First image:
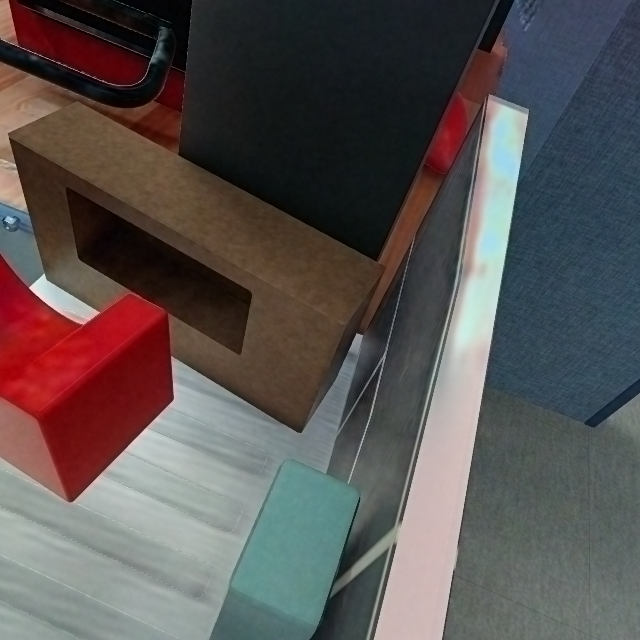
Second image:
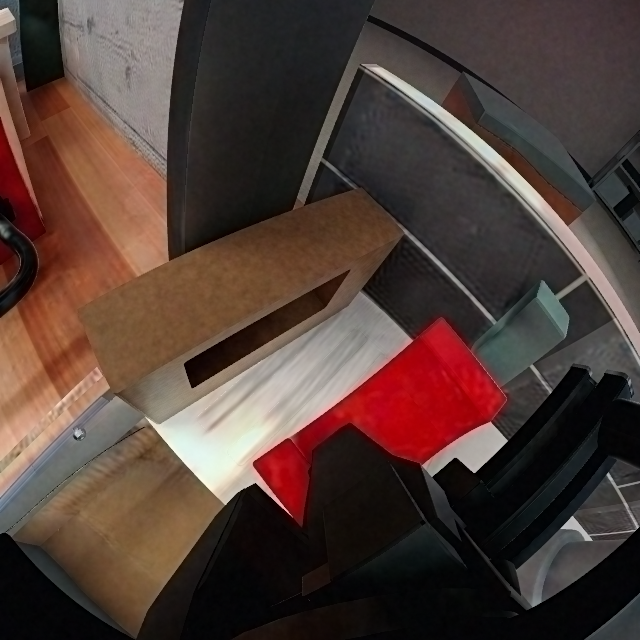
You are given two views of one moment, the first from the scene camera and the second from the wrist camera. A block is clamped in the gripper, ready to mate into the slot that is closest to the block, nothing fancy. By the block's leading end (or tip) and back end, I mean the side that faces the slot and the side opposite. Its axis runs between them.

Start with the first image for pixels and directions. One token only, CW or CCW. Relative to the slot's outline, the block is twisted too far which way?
CCW
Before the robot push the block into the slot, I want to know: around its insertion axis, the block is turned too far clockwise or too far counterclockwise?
Too far counterclockwise
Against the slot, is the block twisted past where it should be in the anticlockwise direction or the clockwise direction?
anticlockwise
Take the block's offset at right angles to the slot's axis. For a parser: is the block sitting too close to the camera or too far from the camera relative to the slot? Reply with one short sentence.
It is too close to the camera.
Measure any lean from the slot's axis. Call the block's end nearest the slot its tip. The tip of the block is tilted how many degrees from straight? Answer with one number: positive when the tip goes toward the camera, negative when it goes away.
-3°
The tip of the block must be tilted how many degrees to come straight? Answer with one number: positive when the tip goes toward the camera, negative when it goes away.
+3°
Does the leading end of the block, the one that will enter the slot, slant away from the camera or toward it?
away
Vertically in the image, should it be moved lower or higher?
Lower
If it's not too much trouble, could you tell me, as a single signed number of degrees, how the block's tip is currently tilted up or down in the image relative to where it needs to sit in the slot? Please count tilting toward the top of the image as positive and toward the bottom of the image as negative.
-3°
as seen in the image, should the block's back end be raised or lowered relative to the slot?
it should be lowered.
